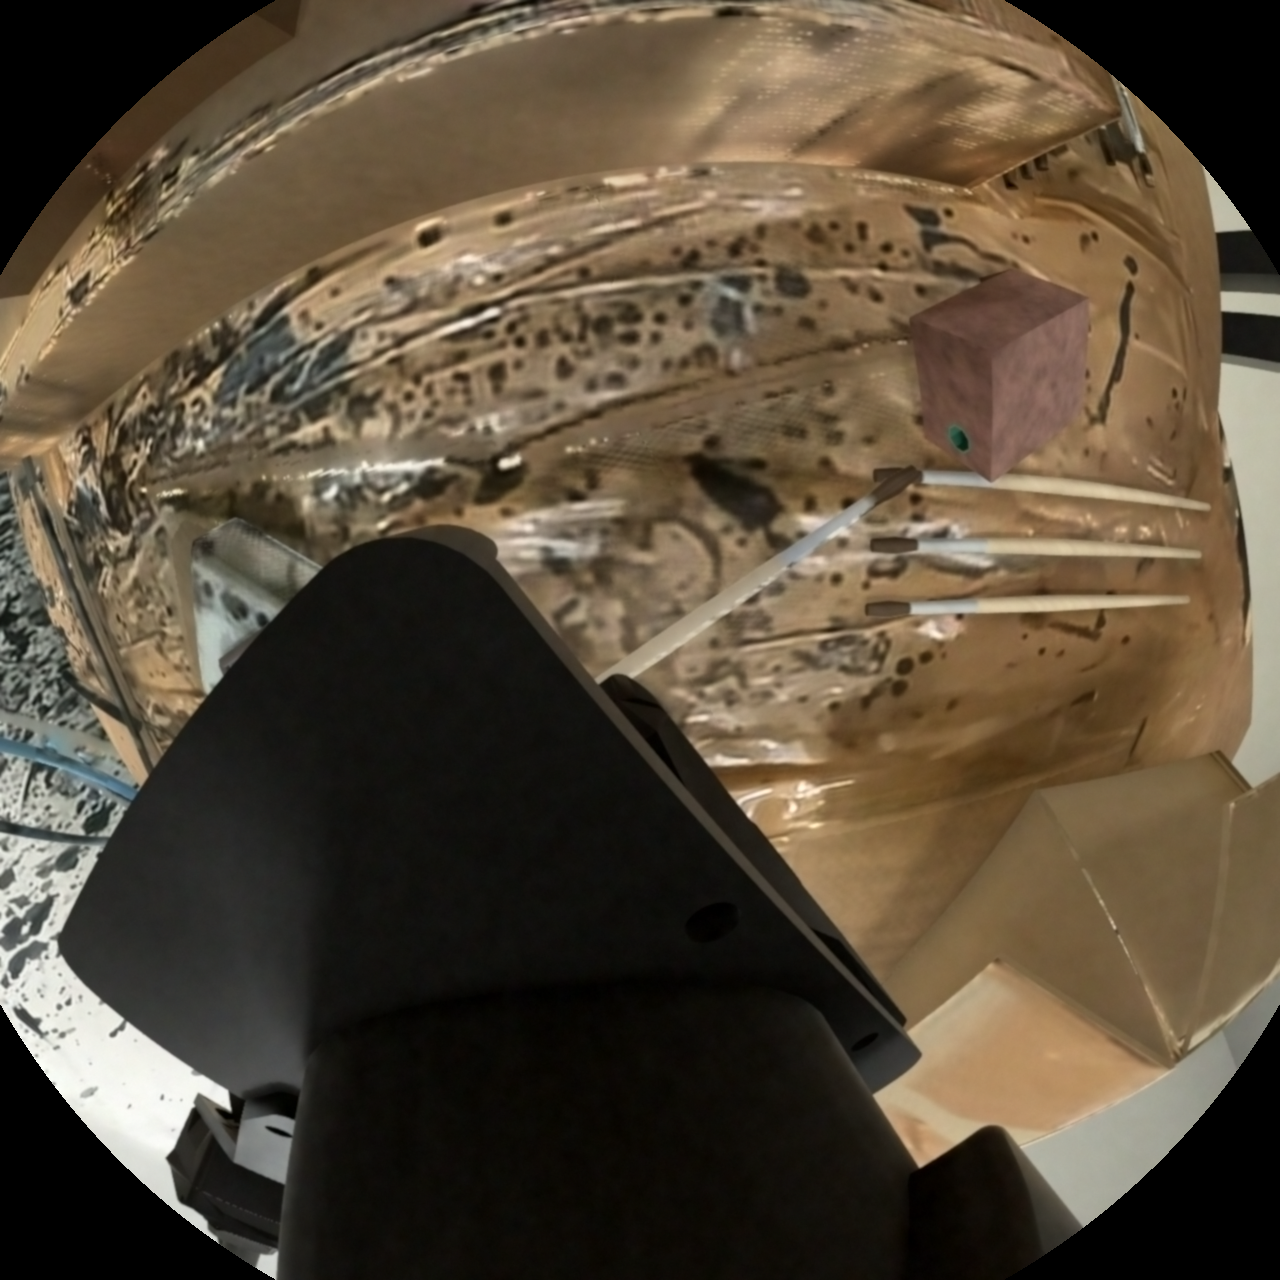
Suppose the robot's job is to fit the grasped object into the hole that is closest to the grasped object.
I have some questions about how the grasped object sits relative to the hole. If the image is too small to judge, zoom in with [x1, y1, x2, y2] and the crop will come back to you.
[840, 350, 1030, 540]
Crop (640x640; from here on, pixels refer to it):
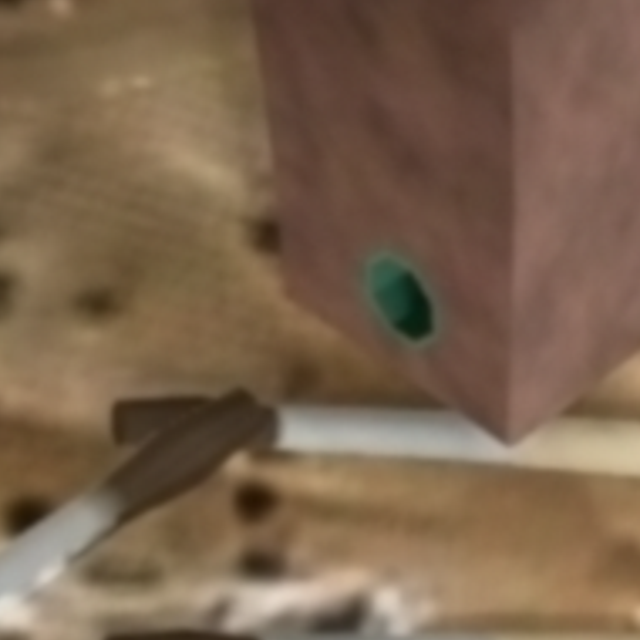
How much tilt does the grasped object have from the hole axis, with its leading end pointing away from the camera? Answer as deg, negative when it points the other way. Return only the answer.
0
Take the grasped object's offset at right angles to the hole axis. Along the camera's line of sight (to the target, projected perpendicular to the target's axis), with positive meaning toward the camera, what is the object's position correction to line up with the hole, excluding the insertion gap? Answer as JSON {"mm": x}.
{"mm": 8.9}
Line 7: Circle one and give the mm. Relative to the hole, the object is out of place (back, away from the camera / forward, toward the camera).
Back, away from the camera, 8.9 mm
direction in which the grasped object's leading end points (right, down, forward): [0.82, -0.56, -0.12]
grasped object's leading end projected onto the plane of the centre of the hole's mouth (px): [355, 336]
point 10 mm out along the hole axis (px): [316, 357]
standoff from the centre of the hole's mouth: 12.7 mm
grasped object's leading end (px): [248, 408]
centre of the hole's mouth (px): [401, 300]
